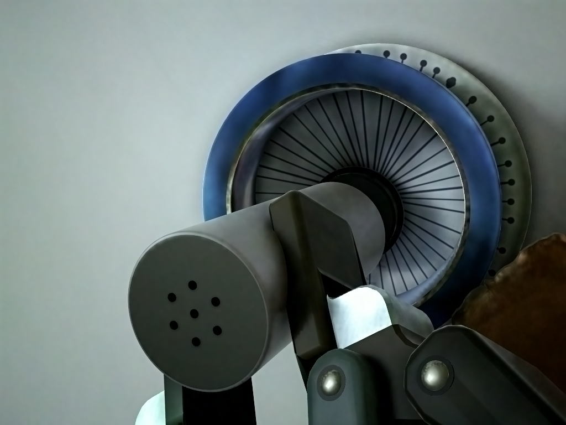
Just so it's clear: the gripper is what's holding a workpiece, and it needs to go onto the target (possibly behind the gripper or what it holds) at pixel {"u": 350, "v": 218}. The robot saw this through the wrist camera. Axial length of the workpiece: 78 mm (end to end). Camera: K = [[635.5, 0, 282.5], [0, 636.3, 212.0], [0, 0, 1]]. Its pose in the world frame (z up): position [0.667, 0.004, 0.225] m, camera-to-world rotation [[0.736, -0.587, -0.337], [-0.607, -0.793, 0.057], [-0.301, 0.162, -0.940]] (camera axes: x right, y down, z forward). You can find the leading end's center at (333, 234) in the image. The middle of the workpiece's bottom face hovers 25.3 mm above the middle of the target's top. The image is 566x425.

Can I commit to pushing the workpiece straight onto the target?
Not yet. Tilt the workpiece's back end 6.4° right, pivoting on its leading end. Then slide it straight on.

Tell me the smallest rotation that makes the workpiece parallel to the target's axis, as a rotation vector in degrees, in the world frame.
[4, 5, 0]

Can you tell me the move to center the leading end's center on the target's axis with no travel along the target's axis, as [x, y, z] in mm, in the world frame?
[0.3, 0.3, 0.0]
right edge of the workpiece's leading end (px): (385, 238)
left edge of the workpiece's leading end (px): (285, 230)
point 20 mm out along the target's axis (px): (337, 229)
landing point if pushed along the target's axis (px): (350, 219)
